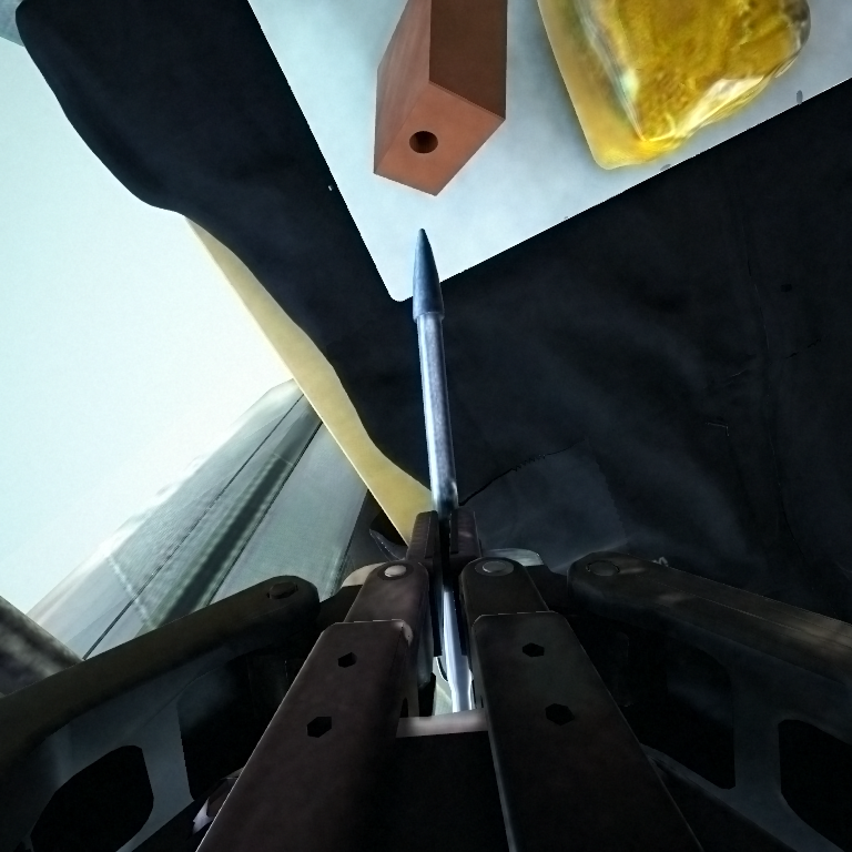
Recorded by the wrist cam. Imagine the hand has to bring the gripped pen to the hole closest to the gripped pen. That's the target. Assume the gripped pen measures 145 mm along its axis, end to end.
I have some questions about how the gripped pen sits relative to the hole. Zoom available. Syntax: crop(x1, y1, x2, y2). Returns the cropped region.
crop(280, 90, 560, 370)
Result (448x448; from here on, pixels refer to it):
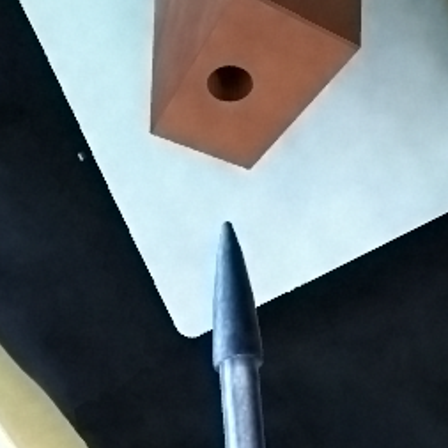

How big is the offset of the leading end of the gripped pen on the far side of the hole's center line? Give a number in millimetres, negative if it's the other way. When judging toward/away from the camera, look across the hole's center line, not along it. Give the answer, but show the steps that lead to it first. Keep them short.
Leading end at (226, 224), hole at (229, 84)
Gap along the axis ≈ 25.0 mm
Pushed straight in, it lands at (230, 105)
Its miss has a component of 20.7 px away from the camera
Scale that way ≈ 3.74 px/mm
Offset = 20.7 / 3.74 = 5.5 mm
=> 5.5

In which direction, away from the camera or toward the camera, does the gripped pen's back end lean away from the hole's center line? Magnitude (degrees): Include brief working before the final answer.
If it were straight, the gripped pen would be seen about 61° from end-on
It's seen about 57° from end-on
Its back end leans 61 - 57 = 4° toward the camera, so its leading end points away from the camera
=> toward, 4°

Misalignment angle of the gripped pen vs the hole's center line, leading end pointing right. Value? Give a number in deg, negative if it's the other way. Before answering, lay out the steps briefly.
Leading end at (226, 224)
30 mm back along its center line: (238, 367)
If it were straight, that would be at (222, 371)
The difference has a component of 16.3 px right
At about 5.12 px/mm, that's 16.3 / 5.12 = 3.2 mm
Its back end leans asin(3.2 / 30) = 6° that way, so its leading end points left
=> -6

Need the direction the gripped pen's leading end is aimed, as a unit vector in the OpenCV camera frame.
[-0.08, -0.99, 0.14]

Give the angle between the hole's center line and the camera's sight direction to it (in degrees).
51°

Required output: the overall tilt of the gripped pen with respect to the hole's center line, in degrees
7°
